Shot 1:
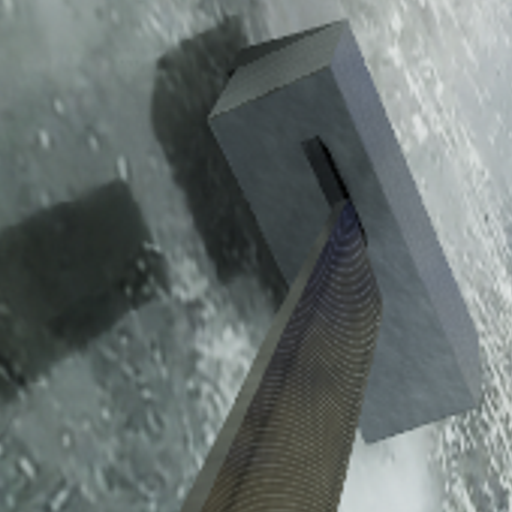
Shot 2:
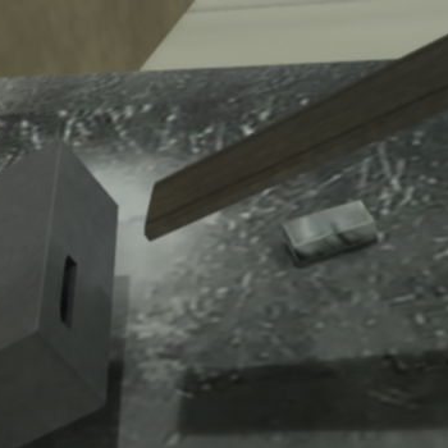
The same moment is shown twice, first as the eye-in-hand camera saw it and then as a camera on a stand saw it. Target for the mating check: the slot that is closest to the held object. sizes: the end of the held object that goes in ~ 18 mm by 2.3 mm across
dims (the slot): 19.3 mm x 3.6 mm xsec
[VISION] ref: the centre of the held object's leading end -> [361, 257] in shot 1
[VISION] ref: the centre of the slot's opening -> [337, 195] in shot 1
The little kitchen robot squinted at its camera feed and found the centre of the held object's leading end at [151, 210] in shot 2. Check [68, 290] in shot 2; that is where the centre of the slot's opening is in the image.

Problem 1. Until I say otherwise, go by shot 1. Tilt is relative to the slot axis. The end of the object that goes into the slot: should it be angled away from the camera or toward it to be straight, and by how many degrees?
Toward the camera, 2.2°
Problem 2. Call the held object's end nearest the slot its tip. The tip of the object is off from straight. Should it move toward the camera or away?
toward
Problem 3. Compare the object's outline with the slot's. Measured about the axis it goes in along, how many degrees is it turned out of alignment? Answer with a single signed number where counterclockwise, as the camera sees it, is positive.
-5.7 degrees
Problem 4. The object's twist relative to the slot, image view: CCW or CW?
CW
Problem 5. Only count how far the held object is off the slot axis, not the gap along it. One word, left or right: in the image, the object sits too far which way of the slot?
right
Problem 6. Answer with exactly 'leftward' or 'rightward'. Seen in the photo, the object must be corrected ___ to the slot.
leftward
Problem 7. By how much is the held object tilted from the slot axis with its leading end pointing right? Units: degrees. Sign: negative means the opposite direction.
2.2
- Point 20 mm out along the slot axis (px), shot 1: [323, 244]
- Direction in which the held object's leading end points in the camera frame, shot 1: [0.13, -0.55, 0.82]
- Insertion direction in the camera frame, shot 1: [0.10, -0.59, 0.80]
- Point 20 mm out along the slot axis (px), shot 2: [158, 243]
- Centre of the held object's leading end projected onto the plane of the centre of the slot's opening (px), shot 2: [54, 262]
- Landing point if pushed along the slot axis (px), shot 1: [373, 204]
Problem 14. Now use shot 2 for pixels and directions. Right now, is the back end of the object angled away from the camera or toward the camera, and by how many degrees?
Toward the camera, 2.4 degrees
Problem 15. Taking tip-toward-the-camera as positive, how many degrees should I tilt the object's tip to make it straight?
2.4 degrees
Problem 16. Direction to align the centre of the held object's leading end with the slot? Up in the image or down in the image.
Down
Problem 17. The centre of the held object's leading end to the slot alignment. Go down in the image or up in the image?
Down
